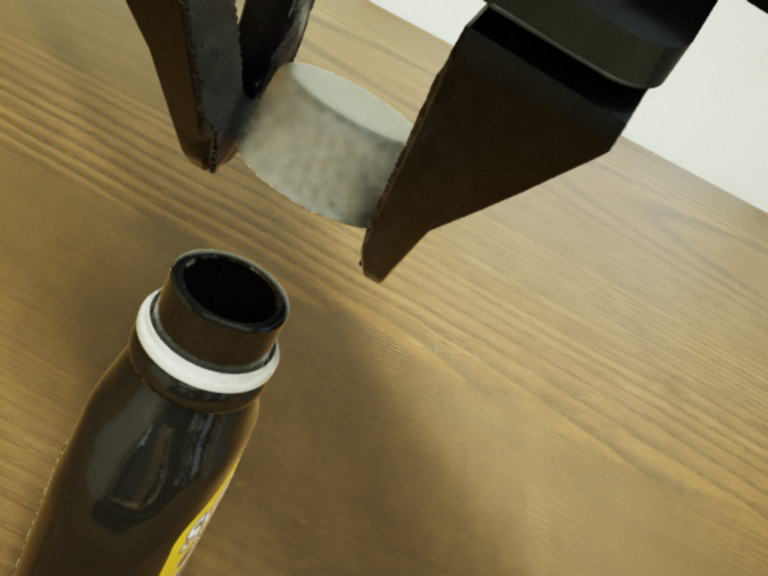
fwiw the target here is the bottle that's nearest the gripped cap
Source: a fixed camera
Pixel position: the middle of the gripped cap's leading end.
(312, 181)
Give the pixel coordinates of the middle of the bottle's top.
(231, 287)
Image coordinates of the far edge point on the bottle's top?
(247, 256)
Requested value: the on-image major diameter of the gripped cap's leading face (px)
169 px
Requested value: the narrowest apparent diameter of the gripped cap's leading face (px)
52 px
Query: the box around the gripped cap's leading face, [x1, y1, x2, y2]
[236, 134, 385, 229]
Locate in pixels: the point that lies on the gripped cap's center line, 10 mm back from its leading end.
(339, 133)
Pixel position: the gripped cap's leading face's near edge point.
(302, 207)
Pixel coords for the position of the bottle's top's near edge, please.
(214, 323)
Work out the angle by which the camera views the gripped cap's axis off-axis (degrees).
72°
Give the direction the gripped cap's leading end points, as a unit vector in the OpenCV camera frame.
[-0.49, 0.79, 0.36]
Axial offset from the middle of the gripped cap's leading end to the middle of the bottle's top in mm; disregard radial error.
29.6 mm
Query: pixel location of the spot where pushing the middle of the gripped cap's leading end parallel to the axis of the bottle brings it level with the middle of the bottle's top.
(253, 303)
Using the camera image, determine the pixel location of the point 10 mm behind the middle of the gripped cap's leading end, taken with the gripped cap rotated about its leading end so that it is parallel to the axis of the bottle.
(334, 134)
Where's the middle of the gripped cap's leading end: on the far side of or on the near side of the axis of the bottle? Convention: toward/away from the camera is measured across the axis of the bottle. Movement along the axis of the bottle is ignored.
Near side
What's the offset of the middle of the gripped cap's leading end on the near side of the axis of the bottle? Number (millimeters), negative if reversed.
1.6
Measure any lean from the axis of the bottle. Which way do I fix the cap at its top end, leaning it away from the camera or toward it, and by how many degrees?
Toward the camera, 10°
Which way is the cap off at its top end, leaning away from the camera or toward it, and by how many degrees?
Away from the camera, 10°
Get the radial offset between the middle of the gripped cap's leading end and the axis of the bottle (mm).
5.3 mm
